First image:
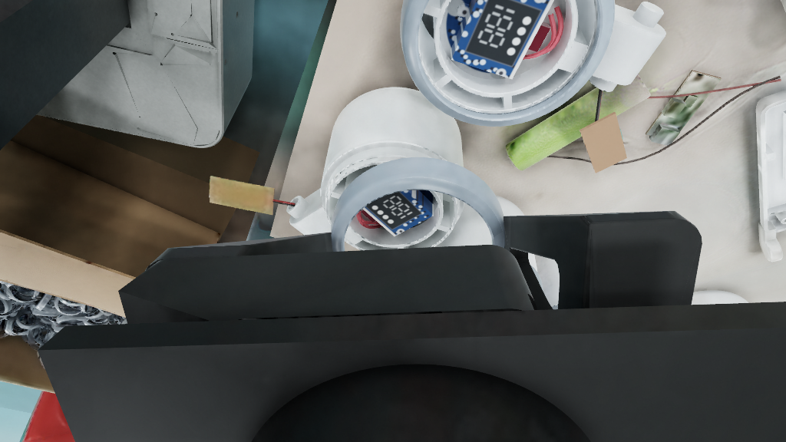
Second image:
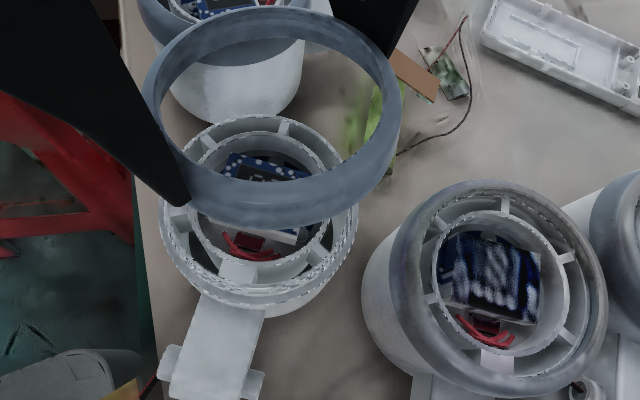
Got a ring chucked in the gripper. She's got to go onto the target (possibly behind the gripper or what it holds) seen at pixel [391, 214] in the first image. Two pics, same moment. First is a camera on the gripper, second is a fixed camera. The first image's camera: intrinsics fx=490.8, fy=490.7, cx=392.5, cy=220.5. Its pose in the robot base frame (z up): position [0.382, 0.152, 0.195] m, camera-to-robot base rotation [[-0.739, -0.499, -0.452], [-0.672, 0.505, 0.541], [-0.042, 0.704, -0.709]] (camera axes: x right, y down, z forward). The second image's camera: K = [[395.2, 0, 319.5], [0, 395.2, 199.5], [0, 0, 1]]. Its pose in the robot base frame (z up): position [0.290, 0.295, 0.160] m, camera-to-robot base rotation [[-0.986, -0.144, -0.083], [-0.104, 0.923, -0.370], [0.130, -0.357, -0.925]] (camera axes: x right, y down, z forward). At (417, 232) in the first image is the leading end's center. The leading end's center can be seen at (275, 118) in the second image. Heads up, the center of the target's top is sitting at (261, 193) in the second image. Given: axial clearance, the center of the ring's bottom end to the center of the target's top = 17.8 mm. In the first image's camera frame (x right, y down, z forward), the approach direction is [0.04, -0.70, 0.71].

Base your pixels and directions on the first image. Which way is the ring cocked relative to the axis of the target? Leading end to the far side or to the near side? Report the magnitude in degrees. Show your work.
If it were straight, the ring would be seen about 46° from end-on
It's seen about 38° from end-on
Its rear end leans 46 - 38 = 8° to the near side, so its leading end points to the far side
Answer: far side, 8°
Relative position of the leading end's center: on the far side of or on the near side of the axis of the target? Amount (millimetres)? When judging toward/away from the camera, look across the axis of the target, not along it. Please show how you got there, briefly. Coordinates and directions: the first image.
The first image: leading end at (417, 232), target at (391, 214)
The second image: leading end at (275, 118), target at (261, 193)
Let g be the gap along the axis, d the offset away from the first image's camera, and s the offset to the right in the first image
s ≈ 9.9 mm
In the first image it looks 5.7 mm out along the axis: 0.7 g + 0.72 d - 0.03 s = 5.7
In the second image it looks 18.4 mm out along the axis: 0.37 g - 0.79 d + 0.49 s = 18.4
Solving: g = 17.7 mm, d = -8.9 mm
Answer: near side, 8.9 mm
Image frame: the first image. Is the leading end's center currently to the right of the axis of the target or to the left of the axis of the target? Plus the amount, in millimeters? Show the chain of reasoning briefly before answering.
Leading end at (417, 232), target at (391, 214)
Gap along the axis ≈ 17.8 mm
Pushed straight on, it lands at (417, 198)
Its miss has a component of 25.9 px right
Scale that way ≈ 2.62 px/mm
Offset = 25.9 / 2.62 = 9.9 mm
Answer: right, 9.9 mm
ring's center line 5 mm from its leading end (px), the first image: (417, 241)
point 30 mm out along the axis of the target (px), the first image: (387, 274)
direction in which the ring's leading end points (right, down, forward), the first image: [0.04, -0.59, 0.81]
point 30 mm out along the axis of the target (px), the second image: (260, 139)
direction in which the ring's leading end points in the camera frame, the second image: [-0.04, 0.47, 0.88]
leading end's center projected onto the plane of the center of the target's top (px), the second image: (273, 152)
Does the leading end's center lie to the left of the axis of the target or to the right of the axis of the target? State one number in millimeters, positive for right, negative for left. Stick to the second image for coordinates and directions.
3.3
